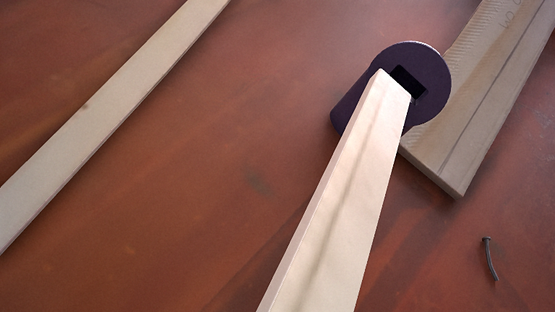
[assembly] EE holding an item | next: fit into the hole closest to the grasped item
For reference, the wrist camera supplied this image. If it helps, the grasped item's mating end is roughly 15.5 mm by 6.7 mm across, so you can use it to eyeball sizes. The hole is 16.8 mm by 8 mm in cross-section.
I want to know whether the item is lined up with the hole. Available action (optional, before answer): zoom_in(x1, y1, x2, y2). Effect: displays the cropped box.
zoom_in(350, 40, 460, 150)
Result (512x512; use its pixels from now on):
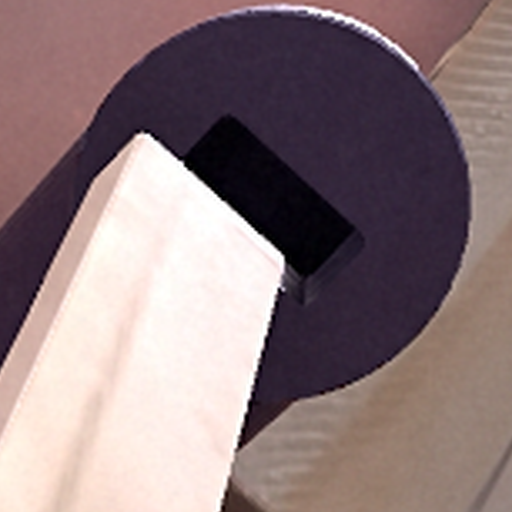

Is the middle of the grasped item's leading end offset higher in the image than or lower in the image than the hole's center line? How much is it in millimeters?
higher, 1 mm

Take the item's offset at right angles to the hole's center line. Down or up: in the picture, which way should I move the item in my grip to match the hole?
down

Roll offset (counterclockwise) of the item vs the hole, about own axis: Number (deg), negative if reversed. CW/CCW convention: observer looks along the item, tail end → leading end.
-1

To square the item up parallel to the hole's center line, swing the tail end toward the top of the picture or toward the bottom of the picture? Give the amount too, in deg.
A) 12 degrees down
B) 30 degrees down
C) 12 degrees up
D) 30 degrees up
C

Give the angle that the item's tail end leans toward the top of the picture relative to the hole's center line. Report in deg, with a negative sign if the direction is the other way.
-12
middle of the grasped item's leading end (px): [188, 220]
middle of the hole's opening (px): [266, 210]
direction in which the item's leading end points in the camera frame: [0.29, -0.40, 0.87]

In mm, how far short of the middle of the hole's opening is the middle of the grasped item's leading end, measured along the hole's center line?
Can't tell exactly from nearly end-on: about 8 to 32 mm. A look from the side would help.
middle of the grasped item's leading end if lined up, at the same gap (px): [259, 237]
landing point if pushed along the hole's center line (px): [202, 194]
